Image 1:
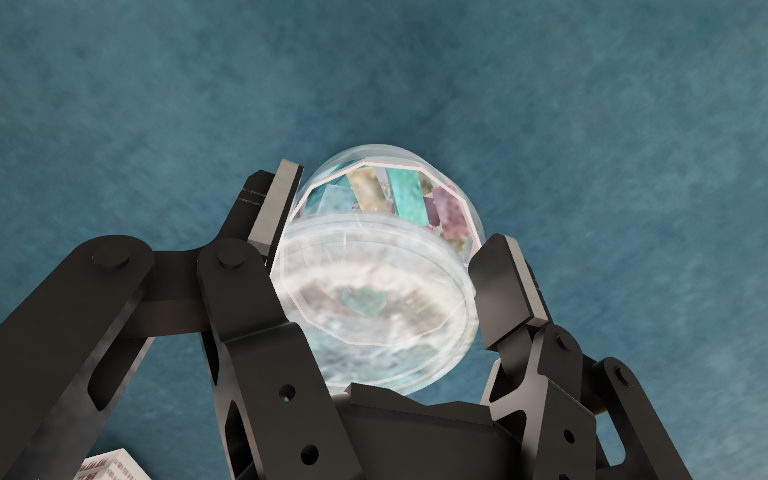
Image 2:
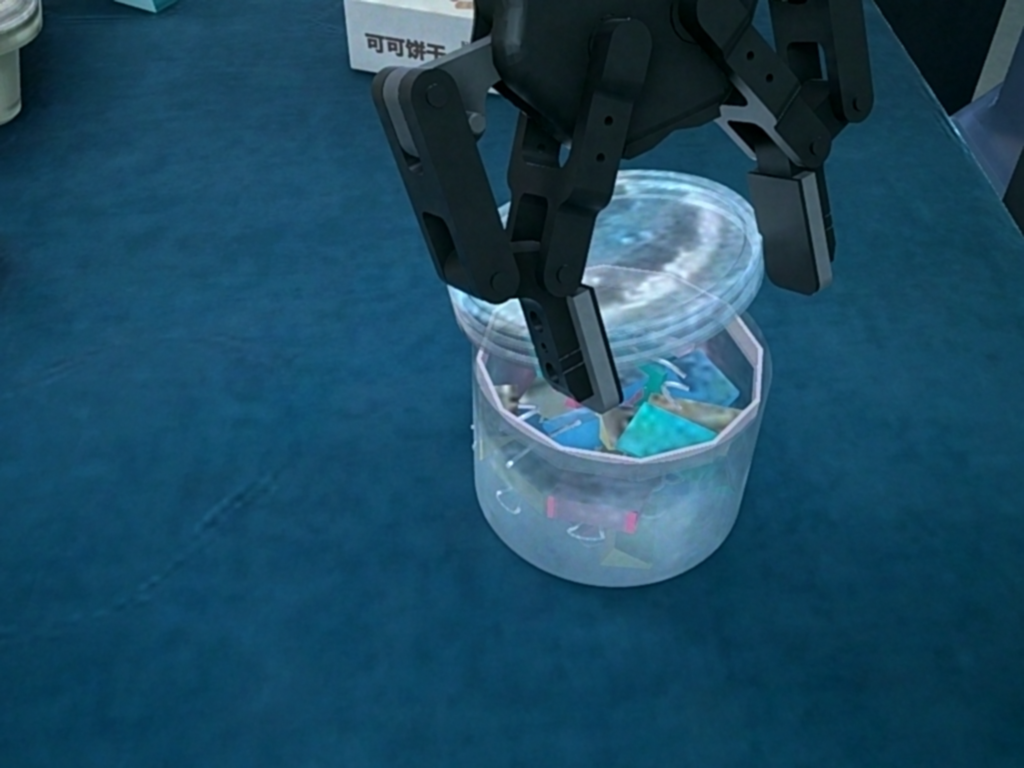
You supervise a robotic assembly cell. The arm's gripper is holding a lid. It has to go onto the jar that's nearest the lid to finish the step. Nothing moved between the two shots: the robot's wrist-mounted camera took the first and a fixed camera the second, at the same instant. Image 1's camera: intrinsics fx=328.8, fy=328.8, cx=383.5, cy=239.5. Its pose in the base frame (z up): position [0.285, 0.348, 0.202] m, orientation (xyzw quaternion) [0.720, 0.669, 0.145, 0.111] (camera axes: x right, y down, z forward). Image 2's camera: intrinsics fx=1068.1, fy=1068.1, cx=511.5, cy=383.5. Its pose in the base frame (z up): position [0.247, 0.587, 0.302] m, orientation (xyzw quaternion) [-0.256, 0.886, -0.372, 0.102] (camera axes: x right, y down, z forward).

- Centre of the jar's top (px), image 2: (620, 353)
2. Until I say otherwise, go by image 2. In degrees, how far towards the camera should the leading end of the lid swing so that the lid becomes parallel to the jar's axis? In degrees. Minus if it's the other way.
-5
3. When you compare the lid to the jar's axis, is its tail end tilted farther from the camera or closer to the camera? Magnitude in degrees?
5° farther
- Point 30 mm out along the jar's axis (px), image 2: (628, 282)
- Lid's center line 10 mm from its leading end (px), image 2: (601, 251)
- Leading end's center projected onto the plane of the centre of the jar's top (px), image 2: (602, 315)
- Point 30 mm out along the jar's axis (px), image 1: (385, 298)
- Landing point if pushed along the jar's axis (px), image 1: (354, 293)
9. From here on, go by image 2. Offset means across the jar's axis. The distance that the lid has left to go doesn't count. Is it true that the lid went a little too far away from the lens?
Yes
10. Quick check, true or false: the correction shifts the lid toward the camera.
True
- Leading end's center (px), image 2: (605, 277)
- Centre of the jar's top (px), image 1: (381, 264)
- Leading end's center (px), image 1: (353, 313)
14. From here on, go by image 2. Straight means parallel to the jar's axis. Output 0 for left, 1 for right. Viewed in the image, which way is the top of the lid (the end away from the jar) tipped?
0
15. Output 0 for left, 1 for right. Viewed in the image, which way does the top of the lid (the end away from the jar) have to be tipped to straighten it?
1
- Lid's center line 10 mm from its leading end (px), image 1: (353, 331)
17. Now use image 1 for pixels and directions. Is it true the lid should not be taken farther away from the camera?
Yes
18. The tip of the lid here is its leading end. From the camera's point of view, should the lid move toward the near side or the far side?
Toward the near side.
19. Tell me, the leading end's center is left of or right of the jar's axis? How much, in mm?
13 mm left
